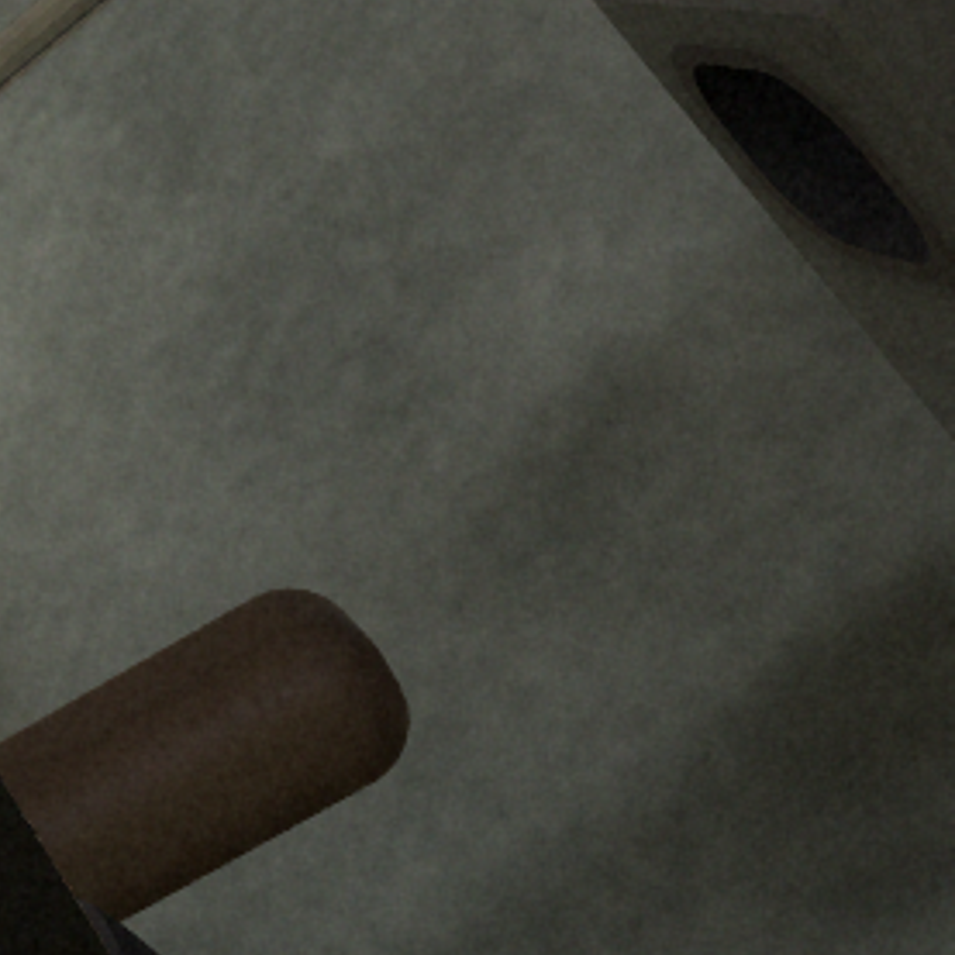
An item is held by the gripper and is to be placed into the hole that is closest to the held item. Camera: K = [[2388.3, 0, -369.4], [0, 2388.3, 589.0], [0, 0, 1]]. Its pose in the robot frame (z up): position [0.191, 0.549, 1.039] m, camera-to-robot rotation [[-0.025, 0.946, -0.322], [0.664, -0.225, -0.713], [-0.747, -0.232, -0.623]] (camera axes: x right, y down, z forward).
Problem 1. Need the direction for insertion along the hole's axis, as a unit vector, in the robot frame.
[-0.56, 0.79, -0.26]
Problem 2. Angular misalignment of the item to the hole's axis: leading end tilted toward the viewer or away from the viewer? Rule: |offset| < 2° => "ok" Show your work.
If it were straight, the item would be seen about 90° from end-on
It's seen about 86° from end-on
Its tail end leans 90 - 86 = 4° toward the viewer, so its leading end points away from the viewer
So: Away
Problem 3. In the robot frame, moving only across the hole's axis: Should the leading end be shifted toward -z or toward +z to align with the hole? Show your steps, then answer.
Move toward the bottom of the picture ≈ -5.5 mm, along [0.77, 0.38, -0.52]
Move away from the viewer ≈ -13.2 mm, along [-0.31, -0.49, -0.81]
z: -5.5 × -0.52 + -13.2 × -0.81 = 13.6 mm
So: +z
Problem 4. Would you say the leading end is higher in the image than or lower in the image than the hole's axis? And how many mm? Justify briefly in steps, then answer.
Leading end at (375, 652), hole at (806, 161)
Gap along the axis ≈ 30.2 mm
Pushed straight in, it lands at (836, 282)
Its miss has a component of 112.4 px toward the bottom of the picture
Scale that way ≈ 20.49 px/mm
Offset = 112.4 / 20.49 = 5.5 mm
So: Lower, 5.5 mm
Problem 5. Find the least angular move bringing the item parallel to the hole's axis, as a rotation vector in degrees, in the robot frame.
[7, 6, 5]
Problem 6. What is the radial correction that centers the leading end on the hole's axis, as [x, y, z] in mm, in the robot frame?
[-0.1, 4.4, 13.6]
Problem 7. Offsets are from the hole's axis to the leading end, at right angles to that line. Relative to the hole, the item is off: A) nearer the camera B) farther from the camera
B
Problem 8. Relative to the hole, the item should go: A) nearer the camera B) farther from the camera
A
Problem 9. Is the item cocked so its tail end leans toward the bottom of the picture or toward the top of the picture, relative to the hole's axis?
Up
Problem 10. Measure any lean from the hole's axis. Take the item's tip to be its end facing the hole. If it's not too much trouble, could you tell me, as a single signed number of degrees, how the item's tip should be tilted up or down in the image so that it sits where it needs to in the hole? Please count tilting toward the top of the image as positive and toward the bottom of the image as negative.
+10°
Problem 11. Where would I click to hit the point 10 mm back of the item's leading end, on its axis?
(214, 742)
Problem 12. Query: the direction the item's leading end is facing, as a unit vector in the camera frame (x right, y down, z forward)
[0.84, -0.51, -0.17]
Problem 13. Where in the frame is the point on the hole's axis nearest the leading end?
(303, 573)
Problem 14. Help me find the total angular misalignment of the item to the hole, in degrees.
11°
